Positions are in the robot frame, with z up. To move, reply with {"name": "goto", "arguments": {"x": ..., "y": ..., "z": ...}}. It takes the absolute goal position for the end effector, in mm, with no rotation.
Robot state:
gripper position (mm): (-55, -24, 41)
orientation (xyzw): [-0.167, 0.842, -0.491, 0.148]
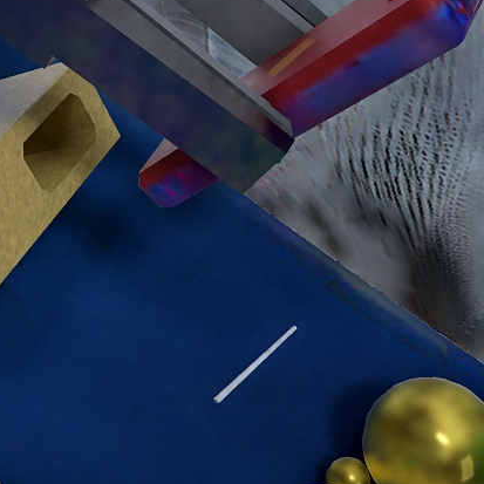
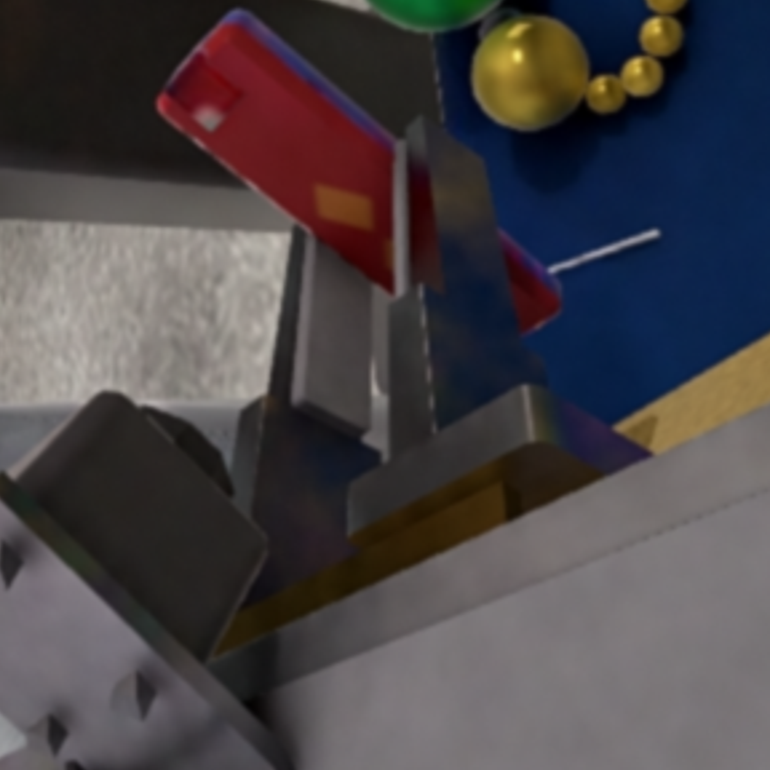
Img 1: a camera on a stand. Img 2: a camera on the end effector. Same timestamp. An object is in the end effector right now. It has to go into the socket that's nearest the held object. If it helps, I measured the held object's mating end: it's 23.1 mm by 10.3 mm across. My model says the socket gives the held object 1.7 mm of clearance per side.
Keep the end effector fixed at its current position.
{"name": "goto", "arguments": {"x": -55, "y": -24, "z": 41}}

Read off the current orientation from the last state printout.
[-0.167, 0.842, -0.491, 0.148]
